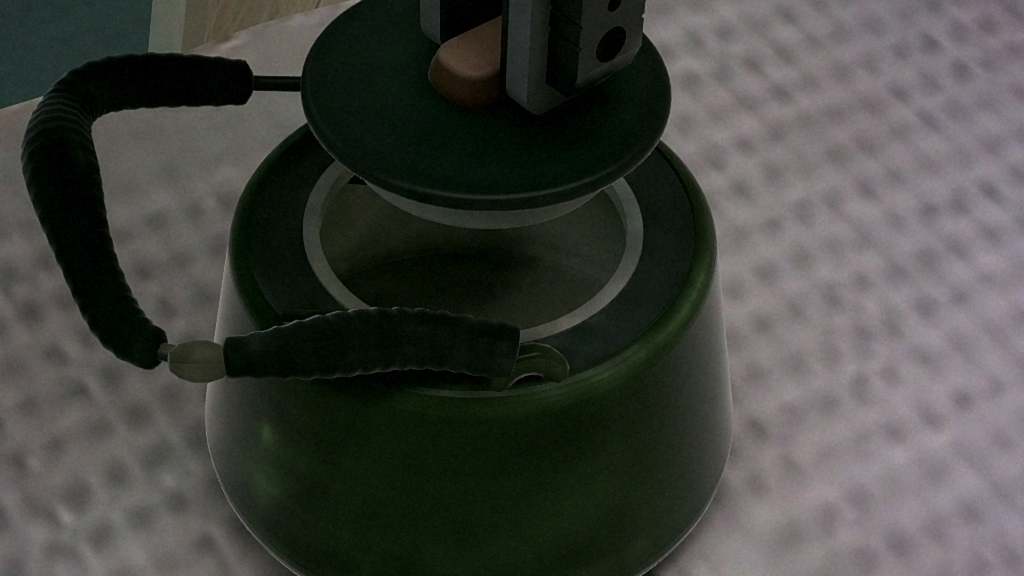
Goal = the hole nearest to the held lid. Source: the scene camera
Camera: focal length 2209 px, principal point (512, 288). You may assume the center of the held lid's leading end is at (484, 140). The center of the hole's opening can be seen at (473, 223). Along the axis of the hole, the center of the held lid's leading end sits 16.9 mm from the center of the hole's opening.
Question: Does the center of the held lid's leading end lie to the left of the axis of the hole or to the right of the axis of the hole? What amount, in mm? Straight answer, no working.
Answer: 1.6 mm right

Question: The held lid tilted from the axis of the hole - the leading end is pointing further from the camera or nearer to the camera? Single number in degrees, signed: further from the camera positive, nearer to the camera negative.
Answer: -1.5

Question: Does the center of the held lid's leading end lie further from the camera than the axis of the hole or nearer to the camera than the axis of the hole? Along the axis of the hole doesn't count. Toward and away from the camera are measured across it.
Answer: further

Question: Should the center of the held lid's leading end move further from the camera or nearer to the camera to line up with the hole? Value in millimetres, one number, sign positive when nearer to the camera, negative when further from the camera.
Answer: 2.6
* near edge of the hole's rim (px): (470, 334)
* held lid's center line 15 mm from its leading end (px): (487, 69)
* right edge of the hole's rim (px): (628, 227)
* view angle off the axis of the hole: 46.9°
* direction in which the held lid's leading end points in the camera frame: [-0.04, 0.73, 0.69]
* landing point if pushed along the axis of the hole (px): (482, 213)
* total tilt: 1.6°
